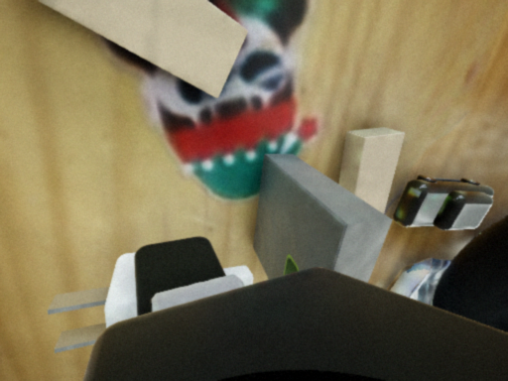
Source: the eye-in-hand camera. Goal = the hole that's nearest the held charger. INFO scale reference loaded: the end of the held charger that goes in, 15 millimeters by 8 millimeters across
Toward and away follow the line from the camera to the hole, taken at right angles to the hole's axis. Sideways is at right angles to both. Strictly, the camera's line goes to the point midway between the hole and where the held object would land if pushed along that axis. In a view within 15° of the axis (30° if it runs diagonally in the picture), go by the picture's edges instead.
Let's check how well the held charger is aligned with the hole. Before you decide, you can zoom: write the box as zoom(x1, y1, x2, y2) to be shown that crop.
zoom(70, 71, 380, 381)
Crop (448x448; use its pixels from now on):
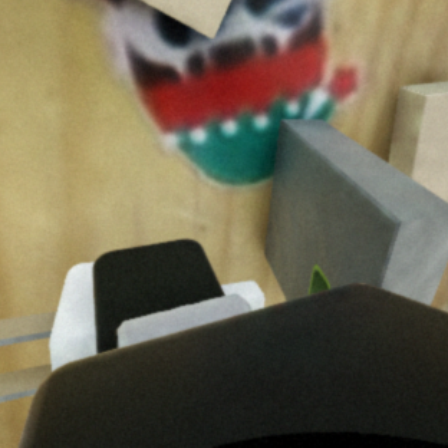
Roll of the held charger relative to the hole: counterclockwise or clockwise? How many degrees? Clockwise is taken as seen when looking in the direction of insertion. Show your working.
Across its leading end, its midline runs from (257, 336) to (261, 285)
Matched to the hole, that would run from (255, 333) to (263, 288)
So it's rolled about 9° counterclockwise
So: counterclockwise, 9°
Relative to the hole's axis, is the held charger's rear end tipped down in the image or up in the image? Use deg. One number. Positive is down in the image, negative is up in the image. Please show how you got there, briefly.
Leading end at (259, 311)
50 mm back along its center line: (22, 356)
If it were straight, that would be at (26, 352)
The difference has a component of 3.3 px down in the image
At about 5.53 px/mm, that's 3.3 / 5.53 = 0.6 mm
Its rear end leans asin(0.6 / 50) = 1° that way, so its leading end points up in the image
So: +1
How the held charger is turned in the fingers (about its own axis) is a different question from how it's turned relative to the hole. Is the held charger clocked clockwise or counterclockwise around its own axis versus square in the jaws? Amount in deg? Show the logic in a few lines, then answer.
Across its leading end, its midline runs from (257, 336) to (261, 285)
Square in the fingers, that would run from (255, 333) to (263, 288)
So it's rolled about 10° counterclockwise
So: counterclockwise, 10°
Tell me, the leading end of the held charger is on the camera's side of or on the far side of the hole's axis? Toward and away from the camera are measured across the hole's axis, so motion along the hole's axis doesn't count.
camera's side
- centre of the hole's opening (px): (317, 299)
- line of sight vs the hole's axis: 66°
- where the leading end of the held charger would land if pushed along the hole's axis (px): (321, 300)
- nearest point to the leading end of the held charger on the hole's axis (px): (256, 310)
